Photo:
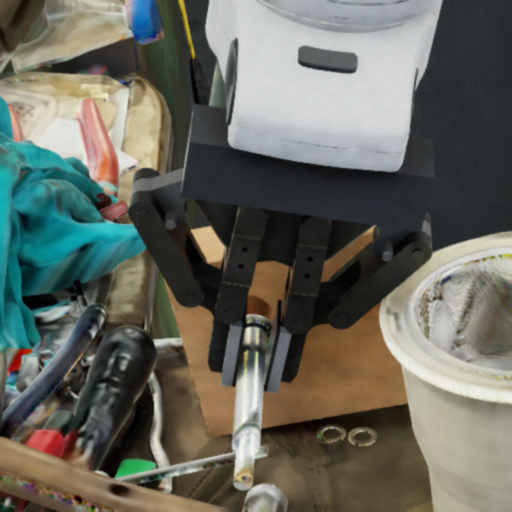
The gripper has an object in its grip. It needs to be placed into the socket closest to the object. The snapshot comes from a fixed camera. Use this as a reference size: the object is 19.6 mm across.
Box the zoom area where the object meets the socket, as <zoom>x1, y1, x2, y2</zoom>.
<zoom>170, 270, 390, 490</zoom>
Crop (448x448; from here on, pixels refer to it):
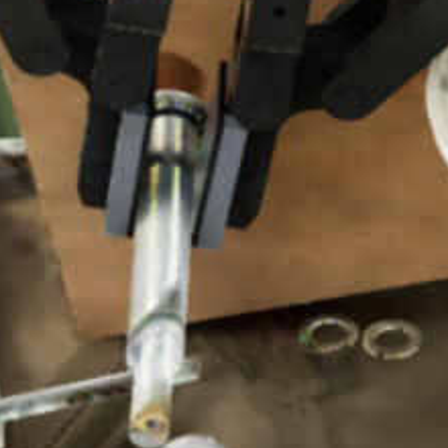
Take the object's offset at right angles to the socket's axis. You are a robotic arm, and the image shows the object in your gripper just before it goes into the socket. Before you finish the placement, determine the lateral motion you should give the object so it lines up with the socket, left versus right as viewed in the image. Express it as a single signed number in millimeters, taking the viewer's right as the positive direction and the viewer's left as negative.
-3 mm
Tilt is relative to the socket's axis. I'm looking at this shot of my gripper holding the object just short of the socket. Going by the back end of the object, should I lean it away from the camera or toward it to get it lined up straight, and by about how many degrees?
Toward the camera, 8°
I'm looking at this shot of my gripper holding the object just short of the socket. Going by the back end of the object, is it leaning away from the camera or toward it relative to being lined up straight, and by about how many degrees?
Away from the camera, 8°
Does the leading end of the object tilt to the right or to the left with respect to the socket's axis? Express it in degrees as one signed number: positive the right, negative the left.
+2
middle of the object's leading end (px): (170, 120)
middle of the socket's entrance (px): (157, 95)
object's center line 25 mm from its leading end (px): (165, 197)
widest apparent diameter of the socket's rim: 105 px
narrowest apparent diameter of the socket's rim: 88 px
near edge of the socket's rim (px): (158, 50)
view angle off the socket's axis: 33°
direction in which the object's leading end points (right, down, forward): [0.04, -0.64, 0.77]
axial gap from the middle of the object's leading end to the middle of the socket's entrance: 10 mm
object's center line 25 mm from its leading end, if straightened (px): (168, 184)
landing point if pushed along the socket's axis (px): (171, 95)
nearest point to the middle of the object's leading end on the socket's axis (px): (156, 120)
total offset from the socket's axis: 3 mm
